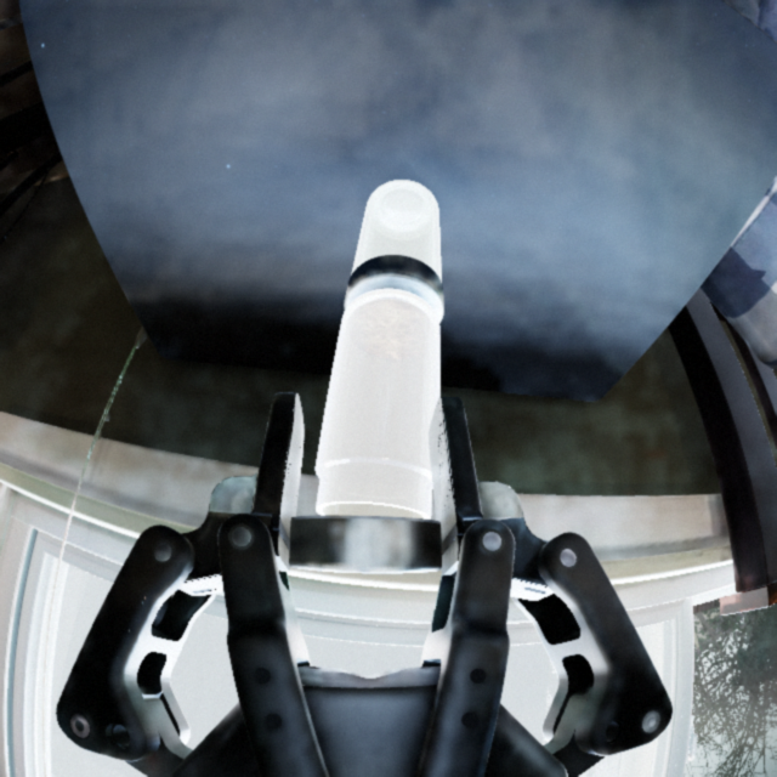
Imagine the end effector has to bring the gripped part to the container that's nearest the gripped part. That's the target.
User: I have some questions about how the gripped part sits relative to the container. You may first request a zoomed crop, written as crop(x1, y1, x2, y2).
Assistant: crop(270, 310, 550, 590)
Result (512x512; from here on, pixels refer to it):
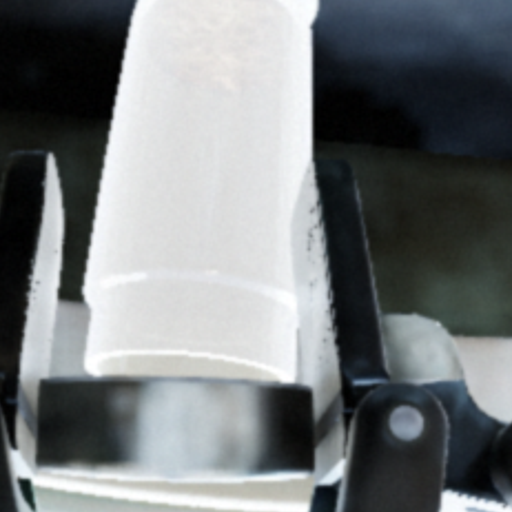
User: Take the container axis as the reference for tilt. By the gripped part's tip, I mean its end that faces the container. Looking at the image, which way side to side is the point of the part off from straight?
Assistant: Left
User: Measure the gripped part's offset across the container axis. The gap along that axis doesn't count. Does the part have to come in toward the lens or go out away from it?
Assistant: out
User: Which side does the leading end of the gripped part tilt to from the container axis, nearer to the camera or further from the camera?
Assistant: nearer
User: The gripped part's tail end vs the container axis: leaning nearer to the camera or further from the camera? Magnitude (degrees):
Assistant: 7.1° further
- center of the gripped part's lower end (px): (174, 391)
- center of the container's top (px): (189, 379)
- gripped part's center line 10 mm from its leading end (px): (173, 453)
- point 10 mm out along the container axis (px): (183, 432)
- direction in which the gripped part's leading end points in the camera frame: [0.01, -0.90, 0.43]
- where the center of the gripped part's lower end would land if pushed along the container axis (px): (177, 354)
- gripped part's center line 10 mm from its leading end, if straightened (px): (167, 452)
